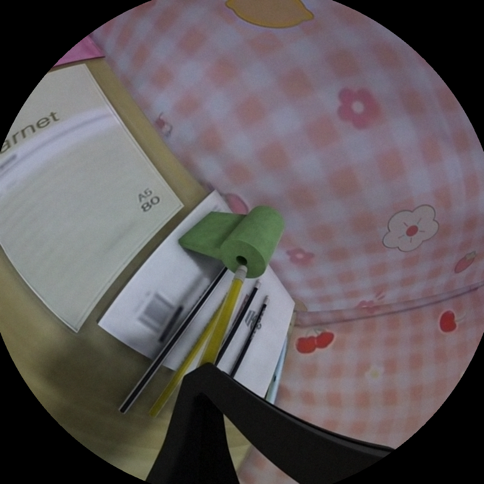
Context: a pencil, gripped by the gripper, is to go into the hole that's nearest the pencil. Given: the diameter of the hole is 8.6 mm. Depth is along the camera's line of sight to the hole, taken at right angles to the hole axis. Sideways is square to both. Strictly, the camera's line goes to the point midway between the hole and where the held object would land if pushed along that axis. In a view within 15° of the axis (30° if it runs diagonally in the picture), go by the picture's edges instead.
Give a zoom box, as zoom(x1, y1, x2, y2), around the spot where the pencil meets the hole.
zoom(180, 220, 280, 320)
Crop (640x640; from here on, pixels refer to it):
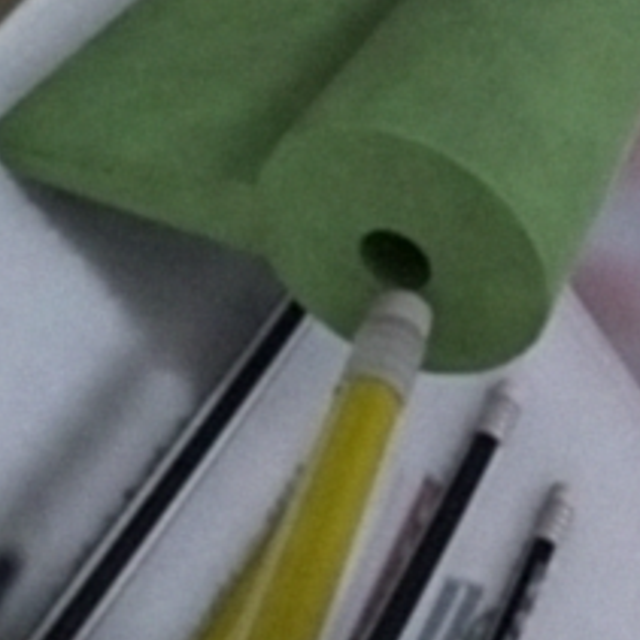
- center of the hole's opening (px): (394, 260)
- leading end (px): (403, 310)
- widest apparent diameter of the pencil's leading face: 60 px
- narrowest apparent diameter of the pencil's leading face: 44 px
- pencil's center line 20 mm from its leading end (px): (355, 436)
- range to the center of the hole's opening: 12.3 cm
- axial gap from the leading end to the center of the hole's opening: 1 mm
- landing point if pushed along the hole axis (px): (407, 303)
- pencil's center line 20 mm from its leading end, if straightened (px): (320, 442)

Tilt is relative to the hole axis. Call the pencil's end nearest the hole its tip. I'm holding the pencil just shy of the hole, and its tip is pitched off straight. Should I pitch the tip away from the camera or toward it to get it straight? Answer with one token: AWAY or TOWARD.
TOWARD

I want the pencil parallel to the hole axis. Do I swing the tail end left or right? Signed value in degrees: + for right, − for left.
-7

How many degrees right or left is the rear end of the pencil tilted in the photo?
7° right.

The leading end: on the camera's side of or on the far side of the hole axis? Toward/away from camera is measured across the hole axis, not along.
far side

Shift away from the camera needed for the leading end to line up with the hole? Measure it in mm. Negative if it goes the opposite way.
-5
